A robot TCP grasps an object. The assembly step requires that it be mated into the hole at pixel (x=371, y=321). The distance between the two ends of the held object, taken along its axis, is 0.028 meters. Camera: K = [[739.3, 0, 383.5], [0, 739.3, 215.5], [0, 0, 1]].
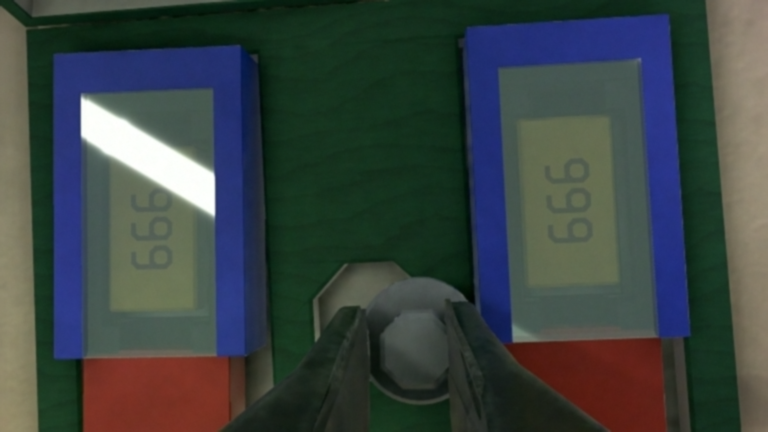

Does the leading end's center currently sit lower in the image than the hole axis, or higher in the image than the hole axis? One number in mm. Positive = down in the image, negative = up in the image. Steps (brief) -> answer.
Leading end at (420, 335), hole at (371, 321)
Gap along the axis ≈ 16.0 mm
Pushed straight in, it lands at (421, 327)
Its miss has a component of 5.9 px down in the image
Scale that way ≈ 4.1 px/mm
Offset = 5.9 / 4.1 = 1.4 mm
Final answer: +1.4
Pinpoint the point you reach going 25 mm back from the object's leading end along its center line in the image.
(417, 349)
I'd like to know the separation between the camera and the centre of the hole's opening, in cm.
18.4 cm
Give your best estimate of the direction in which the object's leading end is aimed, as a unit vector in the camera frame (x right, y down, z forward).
[0.07, 0.05, 1.00]
